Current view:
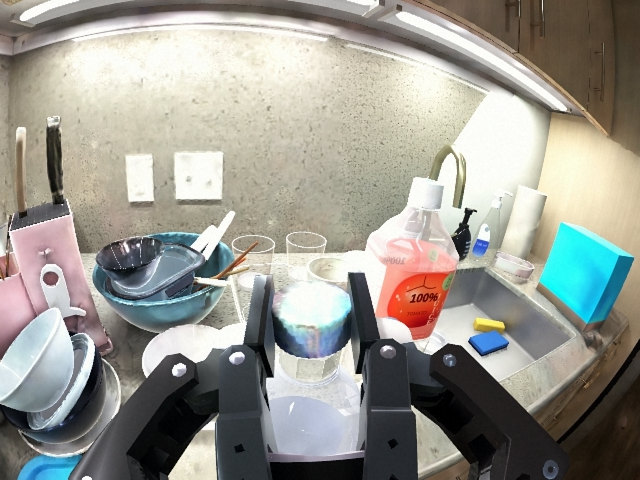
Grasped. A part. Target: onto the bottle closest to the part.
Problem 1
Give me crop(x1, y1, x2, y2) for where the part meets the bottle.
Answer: crop(250, 290, 360, 400)
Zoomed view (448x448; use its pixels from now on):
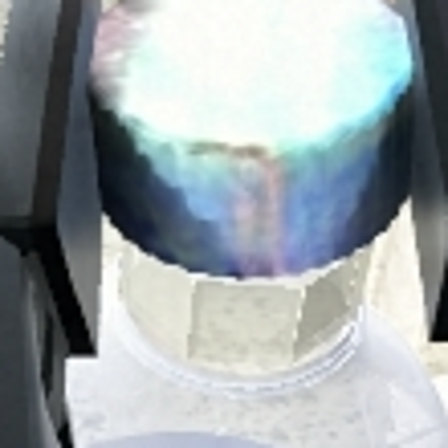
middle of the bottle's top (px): [250, 196]
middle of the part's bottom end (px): [252, 167]
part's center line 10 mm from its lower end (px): [250, 91]
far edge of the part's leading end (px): [264, 74]
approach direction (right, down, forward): [-0.11, 0.92, 0.38]
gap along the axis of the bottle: 0.5 cm
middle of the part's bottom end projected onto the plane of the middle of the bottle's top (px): [248, 198]
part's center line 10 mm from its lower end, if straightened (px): [262, 93]
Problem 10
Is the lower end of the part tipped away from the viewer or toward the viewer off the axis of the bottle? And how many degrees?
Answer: 0°
